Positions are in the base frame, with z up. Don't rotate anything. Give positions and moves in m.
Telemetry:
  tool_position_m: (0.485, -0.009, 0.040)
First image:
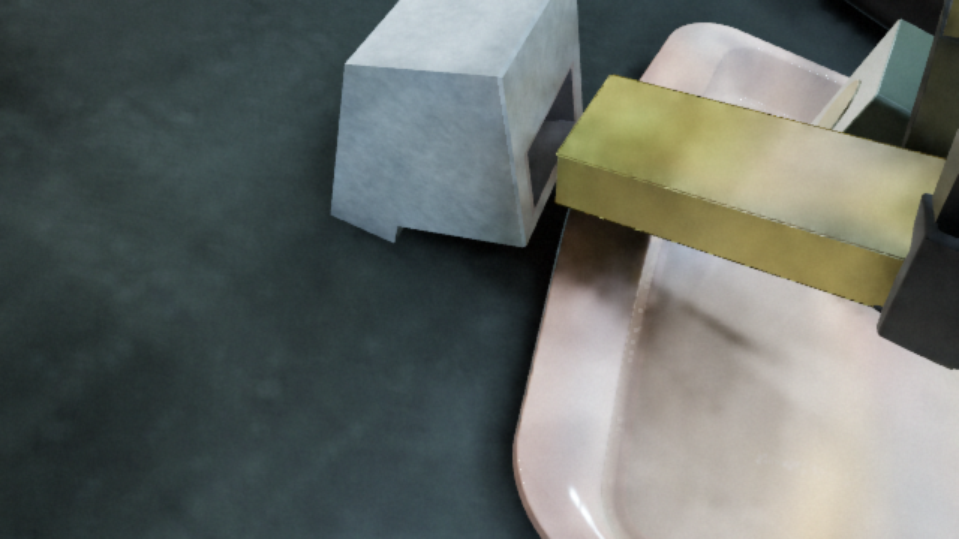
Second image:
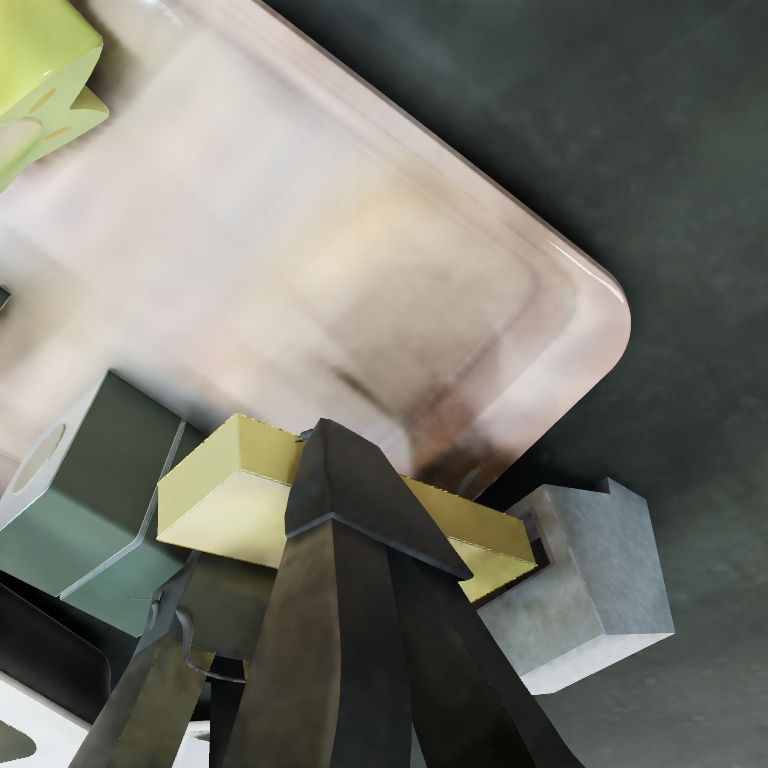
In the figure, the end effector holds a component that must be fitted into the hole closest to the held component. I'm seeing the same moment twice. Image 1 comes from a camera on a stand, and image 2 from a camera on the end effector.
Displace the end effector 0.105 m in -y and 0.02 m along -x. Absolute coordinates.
(0.465, -0.114, 0.040)
